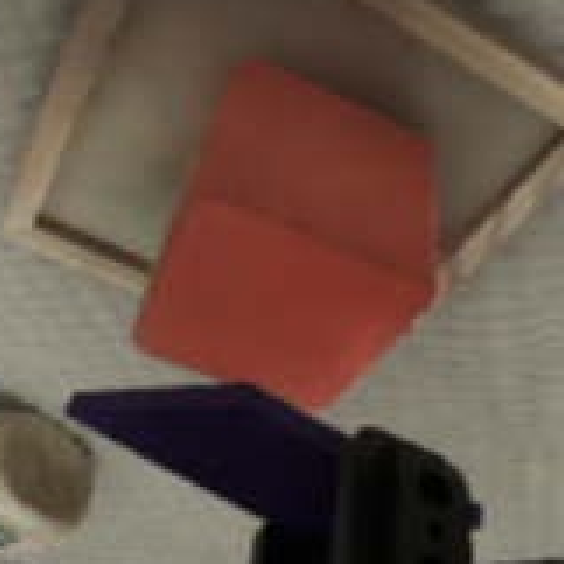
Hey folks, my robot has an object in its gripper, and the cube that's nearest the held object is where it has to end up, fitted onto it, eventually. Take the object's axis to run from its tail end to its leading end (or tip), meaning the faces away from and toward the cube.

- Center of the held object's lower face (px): (277, 453)
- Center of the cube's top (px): (267, 325)
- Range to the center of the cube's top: 16.9 cm
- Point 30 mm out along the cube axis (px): (249, 447)

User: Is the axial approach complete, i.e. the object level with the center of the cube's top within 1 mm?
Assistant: No
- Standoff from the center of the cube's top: 31.6 mm
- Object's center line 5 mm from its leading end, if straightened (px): (274, 476)
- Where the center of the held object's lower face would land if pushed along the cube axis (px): (293, 322)

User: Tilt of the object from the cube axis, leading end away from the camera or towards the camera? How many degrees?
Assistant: Away, 10 degrees

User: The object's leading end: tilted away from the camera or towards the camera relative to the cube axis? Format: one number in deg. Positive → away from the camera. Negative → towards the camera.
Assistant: 10

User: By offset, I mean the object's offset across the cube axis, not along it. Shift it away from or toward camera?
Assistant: Away

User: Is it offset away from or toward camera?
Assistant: Toward

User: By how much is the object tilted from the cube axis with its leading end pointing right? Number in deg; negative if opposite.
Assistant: 6

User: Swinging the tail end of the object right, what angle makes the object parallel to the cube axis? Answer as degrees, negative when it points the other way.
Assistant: 6
